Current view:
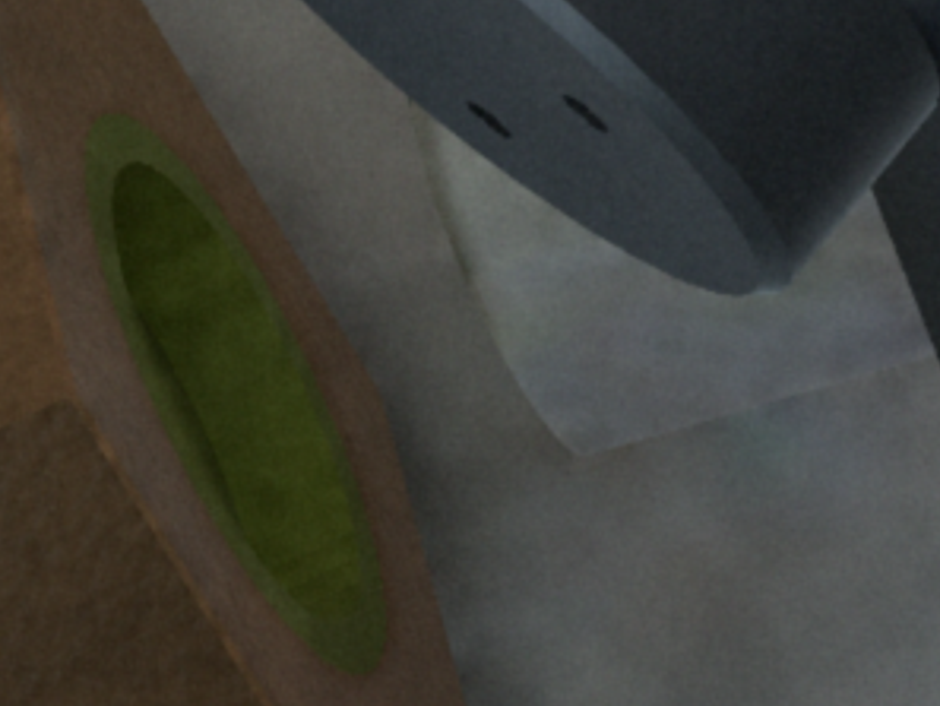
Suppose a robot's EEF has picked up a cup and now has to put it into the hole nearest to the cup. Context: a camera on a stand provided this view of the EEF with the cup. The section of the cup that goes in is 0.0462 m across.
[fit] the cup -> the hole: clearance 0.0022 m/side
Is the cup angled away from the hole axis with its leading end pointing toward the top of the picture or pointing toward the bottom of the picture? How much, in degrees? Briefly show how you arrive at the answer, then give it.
Leading end at [498, 253]
10 mm back along its center line: [590, 214]
If it were straight, that would be at [587, 210]
The difference has a component of 4.3 px toward the bottom of the picture
At about 10.14 px/mm, that's 4.3 / 10.14 = 0.4 mm
Its back end leans asin(0.4 / 10) = 2° that way, so its leading end points toward the top of the picture
Answer: 2° up

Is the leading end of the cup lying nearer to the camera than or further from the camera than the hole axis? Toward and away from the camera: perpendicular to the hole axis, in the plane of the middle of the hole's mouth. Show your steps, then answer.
Leading end at [498, 253], hole at [237, 392]
Gap along the axis ≈ 29.5 mm
Pushed straight in, it lands at [238, 377]
Its miss has a component of 7.2 px further from the camera
Scale that way ≈ 2.55 px/mm
Offset = 7.2 / 2.55 = 2.8 mm
Answer: further

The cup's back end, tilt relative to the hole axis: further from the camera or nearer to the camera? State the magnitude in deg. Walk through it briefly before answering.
If it were straight, the cup would be seen about 77° from end-on
It's seen about 79° from end-on
Its back end leans 79 - 77 = 2° further from the camera, so its leading end points nearer to the camera
Answer: 2° further
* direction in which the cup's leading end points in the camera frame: [-0.90, 0.38, 0.21]
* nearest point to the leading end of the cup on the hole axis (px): [498, 268]
